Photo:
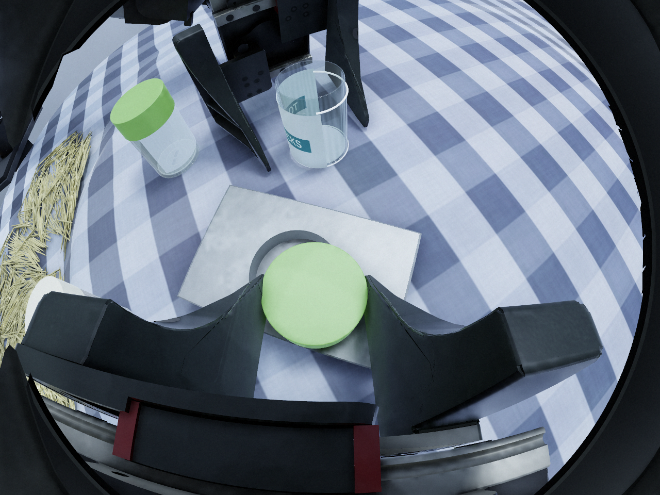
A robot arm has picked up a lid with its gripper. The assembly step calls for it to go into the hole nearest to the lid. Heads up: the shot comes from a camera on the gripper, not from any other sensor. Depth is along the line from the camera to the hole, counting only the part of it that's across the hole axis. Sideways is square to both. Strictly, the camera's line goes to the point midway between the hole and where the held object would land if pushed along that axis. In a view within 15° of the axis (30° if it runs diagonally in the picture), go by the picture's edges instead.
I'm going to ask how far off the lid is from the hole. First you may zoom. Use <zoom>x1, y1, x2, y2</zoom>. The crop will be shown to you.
<zoom>170, 170, 440, 440</zoom>
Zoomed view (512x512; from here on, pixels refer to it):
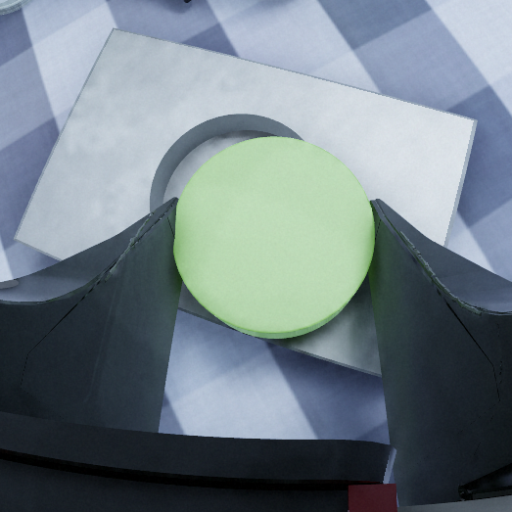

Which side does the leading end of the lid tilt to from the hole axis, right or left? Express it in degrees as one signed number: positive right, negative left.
-5

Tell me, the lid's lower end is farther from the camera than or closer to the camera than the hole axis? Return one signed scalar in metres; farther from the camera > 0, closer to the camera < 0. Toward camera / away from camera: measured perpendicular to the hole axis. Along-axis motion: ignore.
-0.0219

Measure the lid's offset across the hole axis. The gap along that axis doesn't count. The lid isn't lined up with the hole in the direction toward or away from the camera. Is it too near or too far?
Too near
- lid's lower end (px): [275, 249]
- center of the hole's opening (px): [234, 195]
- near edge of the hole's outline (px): [280, 271]
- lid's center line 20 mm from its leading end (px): [273, 231]
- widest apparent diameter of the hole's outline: 178 px
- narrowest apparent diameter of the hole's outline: 167 px
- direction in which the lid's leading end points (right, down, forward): [-0.02, 0.39, 0.92]
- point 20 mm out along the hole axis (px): [221, 173]
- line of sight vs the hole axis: 20 deg
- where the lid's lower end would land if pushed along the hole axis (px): [277, 253]
